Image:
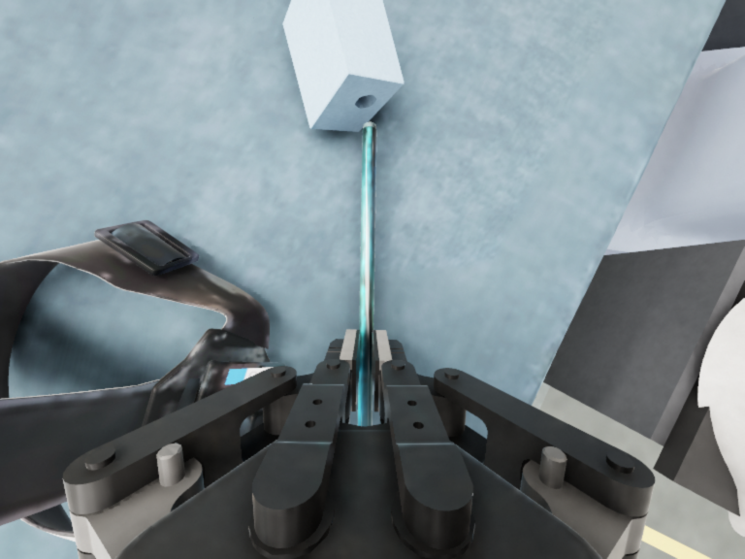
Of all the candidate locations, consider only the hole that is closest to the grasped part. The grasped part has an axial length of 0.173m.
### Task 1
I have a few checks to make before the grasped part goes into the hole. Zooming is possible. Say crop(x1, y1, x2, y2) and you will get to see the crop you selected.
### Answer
crop(310, 70, 420, 180)
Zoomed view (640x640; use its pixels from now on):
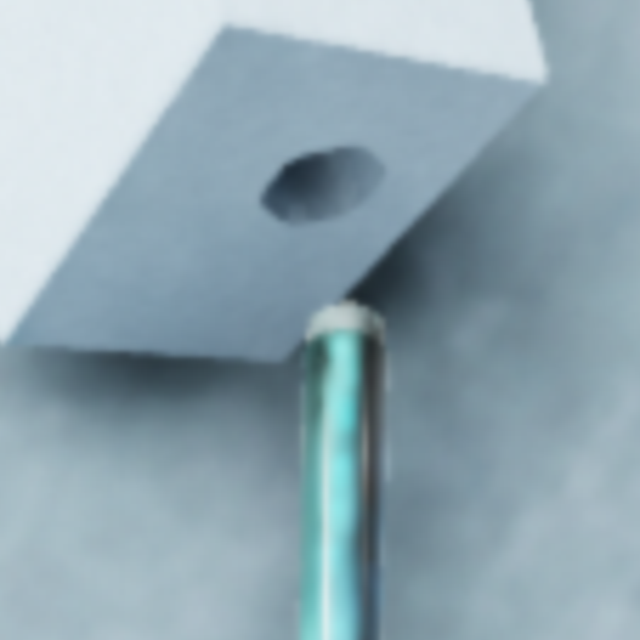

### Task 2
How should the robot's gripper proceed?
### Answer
Tilt the grasped part's tail end 15° to the right and 3° further from the camera, pivoting on its leading end. Shift the grasped part 6 mm nearer to the camera. Then guide it straight in.

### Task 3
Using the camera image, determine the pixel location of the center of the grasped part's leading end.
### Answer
(346, 317)

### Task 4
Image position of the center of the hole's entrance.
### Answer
(323, 186)

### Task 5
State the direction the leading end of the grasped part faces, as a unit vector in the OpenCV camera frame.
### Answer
[0.02, -1.00, 0.01]

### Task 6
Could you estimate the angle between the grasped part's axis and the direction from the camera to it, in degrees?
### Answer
63

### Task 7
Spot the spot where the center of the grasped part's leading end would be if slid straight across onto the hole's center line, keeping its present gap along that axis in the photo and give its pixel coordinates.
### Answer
(348, 283)

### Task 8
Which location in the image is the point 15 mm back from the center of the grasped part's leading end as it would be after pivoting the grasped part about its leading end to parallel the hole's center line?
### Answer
(389, 483)

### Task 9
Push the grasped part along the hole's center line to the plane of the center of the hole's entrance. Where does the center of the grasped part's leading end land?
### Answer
(321, 223)
